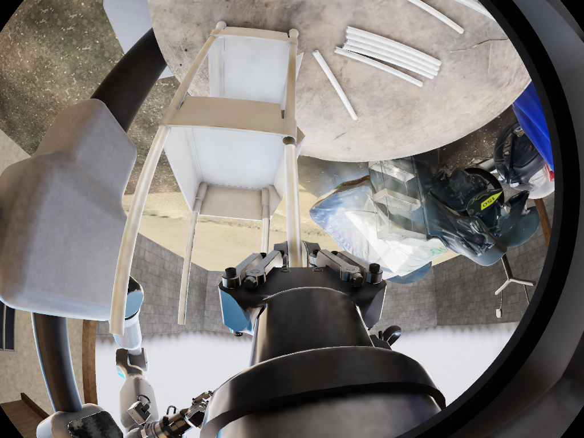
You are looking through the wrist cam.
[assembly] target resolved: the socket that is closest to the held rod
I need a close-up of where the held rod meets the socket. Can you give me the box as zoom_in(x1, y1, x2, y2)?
zoom_in(250, 90, 350, 190)
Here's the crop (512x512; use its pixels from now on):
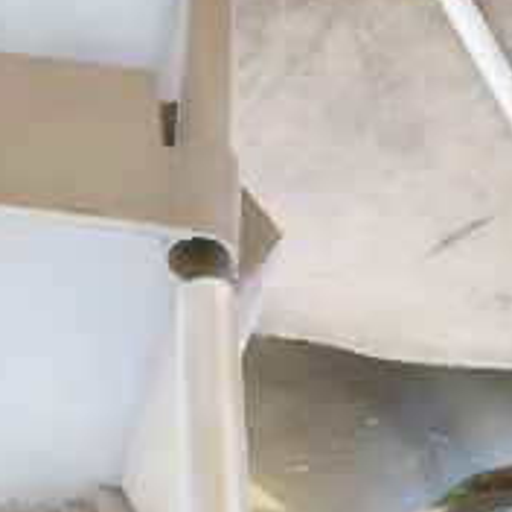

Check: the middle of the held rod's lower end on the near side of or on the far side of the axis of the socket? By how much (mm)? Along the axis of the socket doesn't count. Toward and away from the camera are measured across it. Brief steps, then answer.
Leading end at (206, 296), socket at (199, 259)
Gap along the axis ≈ 3.1 mm
Pushed straight in, it lands at (207, 286)
Its miss has a component of 26.8 px to the far side
Scale that way ≈ 2.76 px/mm
Offset = 26.8 / 2.76 = 9.7 mm
=> 9.7 mm to the far side

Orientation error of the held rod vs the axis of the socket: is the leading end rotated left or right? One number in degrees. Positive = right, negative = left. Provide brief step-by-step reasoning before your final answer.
Leading end at (206, 296)
50 mm back along its center line: (214, 475)
If it were straight, that would be at (200, 476)
The difference has a component of 13.7 px right
At about 4.67 px/mm, that's 13.7 / 4.67 = 2.9 mm
Its back end leans asin(2.9 / 50) = 3° that way, so its leading end points left
=> -3

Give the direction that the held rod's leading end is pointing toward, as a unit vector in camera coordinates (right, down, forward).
[-0.04, -0.92, 0.40]

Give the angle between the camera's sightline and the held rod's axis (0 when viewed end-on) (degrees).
50

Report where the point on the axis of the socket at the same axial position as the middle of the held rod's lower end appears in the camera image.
(198, 269)
